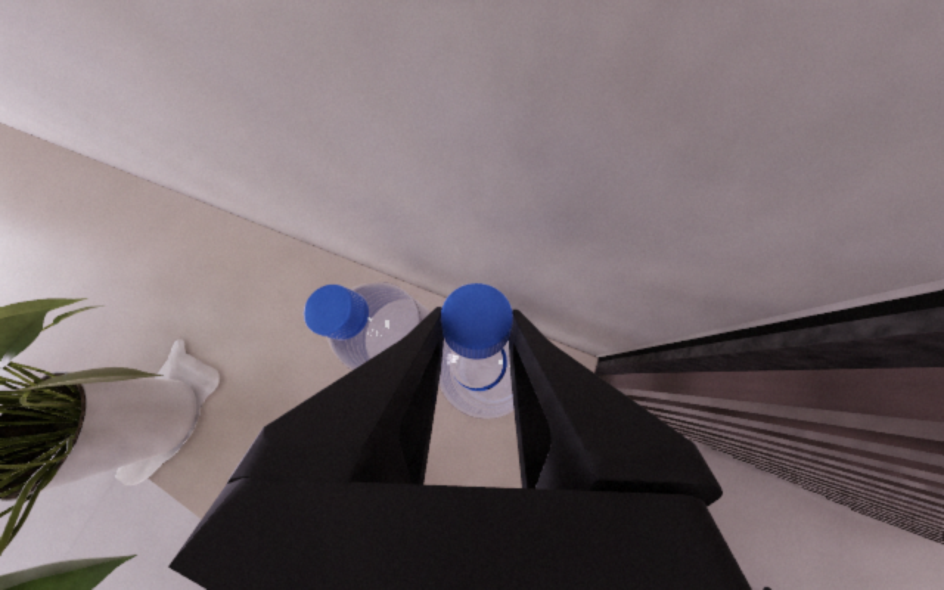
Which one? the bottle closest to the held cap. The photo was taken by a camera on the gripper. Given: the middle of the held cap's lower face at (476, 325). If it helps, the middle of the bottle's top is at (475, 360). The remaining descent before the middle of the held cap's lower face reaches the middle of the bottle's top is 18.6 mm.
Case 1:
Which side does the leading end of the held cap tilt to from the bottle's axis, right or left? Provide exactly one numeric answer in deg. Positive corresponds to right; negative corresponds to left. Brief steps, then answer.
Leading end at (476, 325)
10 mm back along its center line: (476, 316)
If it were straight, that would be at (473, 321)
The difference has a component of 3.1 px right
At about 2.5 px/mm, that's 3.1 / 2.5 = 1.2 mm
Its back end leans asin(1.2 / 10) = 7° that way, so its leading end points left
So: -7
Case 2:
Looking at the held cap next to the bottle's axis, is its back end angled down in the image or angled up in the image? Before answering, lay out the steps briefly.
Leading end at (476, 325)
10 mm back along its center line: (476, 316)
If it were straight, that would be at (473, 321)
The difference has a component of 5.1 px up in the image
At about 2.48 px/mm, that's 5.1 / 2.48 = 2.1 mm
Its back end leans asin(2.1 / 10) = 12° that way, so its leading end points down in the image
So: Up
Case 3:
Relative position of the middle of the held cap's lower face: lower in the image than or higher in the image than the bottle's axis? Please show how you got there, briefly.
Leading end at (476, 325), bottle at (475, 360)
Gap along the axis ≈ 18.6 mm
Pushed straight on, it lands at (480, 332)
Its miss has a component of 28.0 px up in the image
Scale that way ≈ 2.07 px/mm
Offset = 28.0 / 2.07 = 13.5 mm
So: Higher
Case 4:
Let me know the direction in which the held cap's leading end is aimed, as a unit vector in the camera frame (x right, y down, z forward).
[0.00, 0.47, 0.88]
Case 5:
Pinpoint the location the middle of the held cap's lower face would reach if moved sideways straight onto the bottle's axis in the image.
(470, 357)
